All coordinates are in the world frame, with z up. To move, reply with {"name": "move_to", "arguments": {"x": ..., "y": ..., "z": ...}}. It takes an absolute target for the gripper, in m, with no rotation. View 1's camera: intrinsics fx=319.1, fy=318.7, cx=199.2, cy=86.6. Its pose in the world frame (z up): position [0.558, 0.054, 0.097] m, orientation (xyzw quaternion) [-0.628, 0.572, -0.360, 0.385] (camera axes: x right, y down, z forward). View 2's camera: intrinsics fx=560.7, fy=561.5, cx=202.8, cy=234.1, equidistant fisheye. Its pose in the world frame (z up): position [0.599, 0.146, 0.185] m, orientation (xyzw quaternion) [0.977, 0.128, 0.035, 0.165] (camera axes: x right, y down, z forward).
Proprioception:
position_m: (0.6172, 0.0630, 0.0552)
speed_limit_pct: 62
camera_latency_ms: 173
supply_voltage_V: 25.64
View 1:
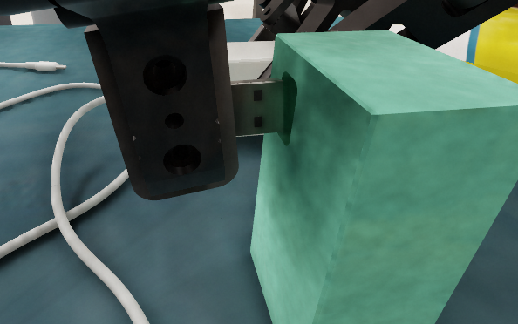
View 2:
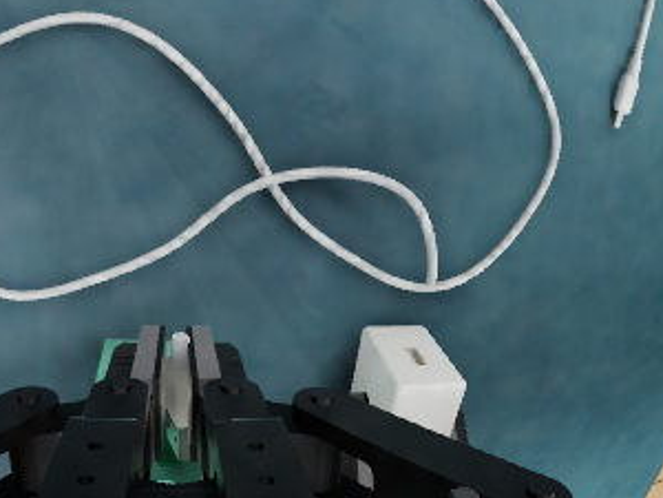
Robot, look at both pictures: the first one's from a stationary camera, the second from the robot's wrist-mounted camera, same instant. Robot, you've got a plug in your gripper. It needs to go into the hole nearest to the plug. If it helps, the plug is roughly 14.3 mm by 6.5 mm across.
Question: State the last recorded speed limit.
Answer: 62%
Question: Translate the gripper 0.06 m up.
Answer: {"name": "move_to", "arguments": {"x": 0.6172, "y": 0.0630, "z": 0.1152}}
